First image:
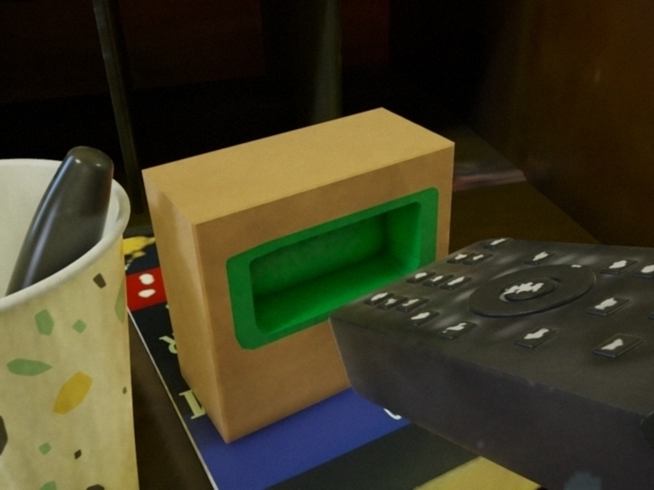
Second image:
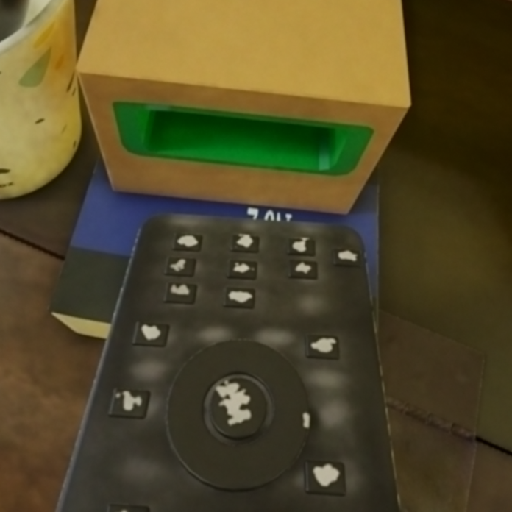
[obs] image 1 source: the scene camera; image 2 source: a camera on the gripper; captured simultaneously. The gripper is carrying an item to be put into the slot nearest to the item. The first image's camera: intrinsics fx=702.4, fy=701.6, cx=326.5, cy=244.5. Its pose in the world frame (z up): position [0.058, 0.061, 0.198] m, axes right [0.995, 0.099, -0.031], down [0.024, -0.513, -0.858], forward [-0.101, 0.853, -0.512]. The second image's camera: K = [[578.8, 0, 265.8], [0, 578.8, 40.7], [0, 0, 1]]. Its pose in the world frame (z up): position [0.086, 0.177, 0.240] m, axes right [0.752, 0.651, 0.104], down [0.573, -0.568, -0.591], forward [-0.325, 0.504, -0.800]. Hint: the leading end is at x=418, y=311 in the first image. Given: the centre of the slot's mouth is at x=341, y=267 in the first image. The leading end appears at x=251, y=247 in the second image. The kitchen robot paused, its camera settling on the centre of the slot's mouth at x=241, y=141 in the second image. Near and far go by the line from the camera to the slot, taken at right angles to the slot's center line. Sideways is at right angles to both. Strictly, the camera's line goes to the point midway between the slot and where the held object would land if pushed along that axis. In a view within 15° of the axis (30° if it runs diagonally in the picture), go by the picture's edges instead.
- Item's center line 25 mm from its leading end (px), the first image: x=475, y=324
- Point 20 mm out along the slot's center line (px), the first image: x=379, y=299
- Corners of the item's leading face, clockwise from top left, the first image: x=325, y=311, x=479, y=238, x=499, y=311, x=351, y=390
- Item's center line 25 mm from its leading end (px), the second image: x=244, y=333
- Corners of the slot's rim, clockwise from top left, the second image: x=136, y=107, x=350, y=129, x=331, y=171, x=144, y=152
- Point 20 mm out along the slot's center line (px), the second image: x=234, y=205
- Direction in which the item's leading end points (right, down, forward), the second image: [0.04, -0.49, 0.87]
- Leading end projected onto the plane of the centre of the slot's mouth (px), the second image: x=259, y=143
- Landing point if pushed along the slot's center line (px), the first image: x=357, y=262
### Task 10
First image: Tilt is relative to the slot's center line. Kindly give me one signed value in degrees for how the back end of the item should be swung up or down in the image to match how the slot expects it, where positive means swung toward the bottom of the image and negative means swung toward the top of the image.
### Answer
+14°
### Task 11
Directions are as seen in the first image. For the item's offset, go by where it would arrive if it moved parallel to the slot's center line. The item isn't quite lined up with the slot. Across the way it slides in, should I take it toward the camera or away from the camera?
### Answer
toward
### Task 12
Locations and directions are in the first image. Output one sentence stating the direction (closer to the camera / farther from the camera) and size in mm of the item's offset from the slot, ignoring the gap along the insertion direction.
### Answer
The item is 3.6 mm farther from the camera.
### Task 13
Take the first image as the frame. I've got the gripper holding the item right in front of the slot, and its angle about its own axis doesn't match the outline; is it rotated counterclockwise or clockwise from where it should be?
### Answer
It's rotated 4° counterclockwise from where it should be.
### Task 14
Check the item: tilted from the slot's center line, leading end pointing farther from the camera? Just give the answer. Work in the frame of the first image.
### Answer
Yes
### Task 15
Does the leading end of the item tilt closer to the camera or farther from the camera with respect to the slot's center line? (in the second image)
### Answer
Farther
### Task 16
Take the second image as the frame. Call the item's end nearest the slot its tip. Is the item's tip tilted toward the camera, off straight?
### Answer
No.
